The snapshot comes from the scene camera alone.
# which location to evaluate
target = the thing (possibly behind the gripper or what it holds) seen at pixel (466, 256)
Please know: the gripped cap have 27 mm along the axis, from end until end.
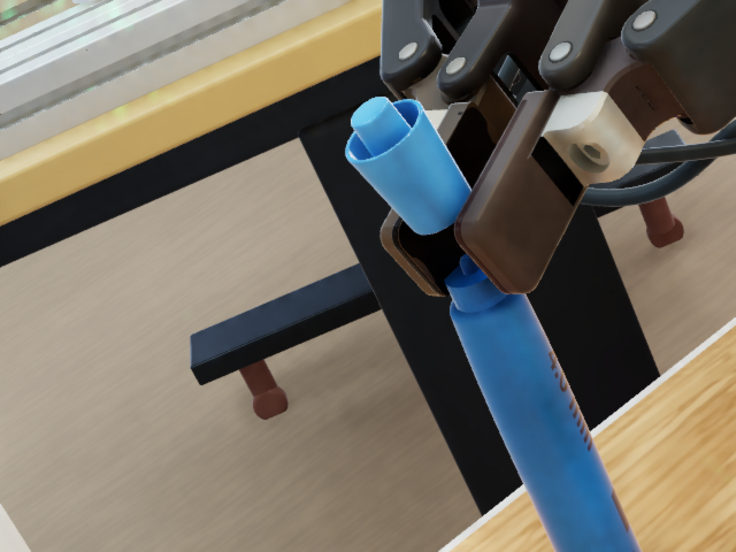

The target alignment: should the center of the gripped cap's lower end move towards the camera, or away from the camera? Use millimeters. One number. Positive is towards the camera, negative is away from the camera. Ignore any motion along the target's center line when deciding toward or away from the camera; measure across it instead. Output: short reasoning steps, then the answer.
Bottom at x=442, y=209, target at x=466, y=256
Gap along the axis ≈ 13.0 mm
Pushed straight on, it lands at x=466, y=262
Its miss has a component of 5.6 px towards the camera
Scale that way ≈ 2.25 px/mm
Offset = 5.6 / 2.25 = 2.5 mm
Answer: -2.5

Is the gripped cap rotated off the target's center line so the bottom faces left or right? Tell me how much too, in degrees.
right, 11 degrees

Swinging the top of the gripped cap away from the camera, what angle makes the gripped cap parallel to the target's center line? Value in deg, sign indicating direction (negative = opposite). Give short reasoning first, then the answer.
Bottom at x=442, y=209
20 mm back along its center line: x=389, y=138
If it were straight, that would be at x=404, y=125
The difference has a component of 3.2 px towards the camera
At about 1.98 px/mm, that's 3.2 / 1.98 = 1.6 mm
Its top leans asin(1.6 / 20) = 5° that way, so its bottom points away from the camera
Answer: 5
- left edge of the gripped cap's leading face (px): x=412, y=229
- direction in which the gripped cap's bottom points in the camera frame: [0.54, 0.68, 0.50]
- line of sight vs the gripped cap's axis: 60 degrees
